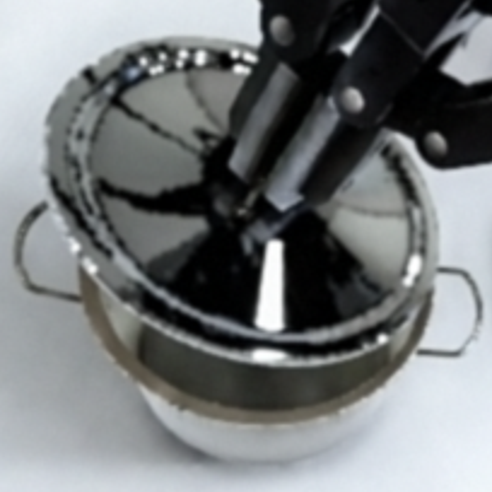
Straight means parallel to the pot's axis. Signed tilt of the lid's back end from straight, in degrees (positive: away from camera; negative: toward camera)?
+2.4°
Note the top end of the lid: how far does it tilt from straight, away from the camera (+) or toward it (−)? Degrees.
2.4°
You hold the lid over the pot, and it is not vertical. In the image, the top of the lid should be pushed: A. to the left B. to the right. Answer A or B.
A
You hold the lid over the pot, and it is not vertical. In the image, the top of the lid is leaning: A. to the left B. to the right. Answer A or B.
B
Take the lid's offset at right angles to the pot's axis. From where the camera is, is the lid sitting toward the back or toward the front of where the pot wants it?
back
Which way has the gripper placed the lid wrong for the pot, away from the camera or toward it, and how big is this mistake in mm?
Away from the camera, 8.9 mm.
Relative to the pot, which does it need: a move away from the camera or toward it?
toward
